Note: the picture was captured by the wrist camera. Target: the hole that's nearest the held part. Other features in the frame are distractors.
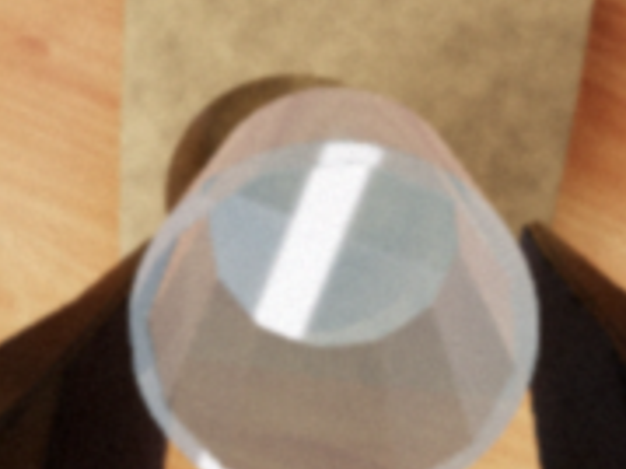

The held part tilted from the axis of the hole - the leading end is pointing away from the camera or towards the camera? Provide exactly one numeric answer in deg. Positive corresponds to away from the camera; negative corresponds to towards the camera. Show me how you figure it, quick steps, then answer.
If it were straight, the held part would be seen about 23° from end-on
It's seen about 16° from end-on
Its tail end leans 23 - 16 = 7° towards the camera, so its leading end points away from the camera
So: 7

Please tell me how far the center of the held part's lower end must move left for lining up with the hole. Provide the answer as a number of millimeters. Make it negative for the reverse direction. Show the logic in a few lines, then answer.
Leading end at (334, 222), hole at (298, 211)
Gap along the axis ≈ 5.0 mm
Pushed straight in, it lands at (336, 213)
Its miss has a component of 36.4 px right
Scale that way ≈ 4.4 px/mm
Offset = 36.4 / 4.4 = 8.3 mm
So: 8.3

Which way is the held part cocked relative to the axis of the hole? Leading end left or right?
Left
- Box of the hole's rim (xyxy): [164, 74, 438, 331]
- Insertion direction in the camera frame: [0.11, -0.31, 0.95]
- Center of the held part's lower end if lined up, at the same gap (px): (295, 219)
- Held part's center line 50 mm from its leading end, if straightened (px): (306, 337)
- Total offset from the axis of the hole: 8.5 mm
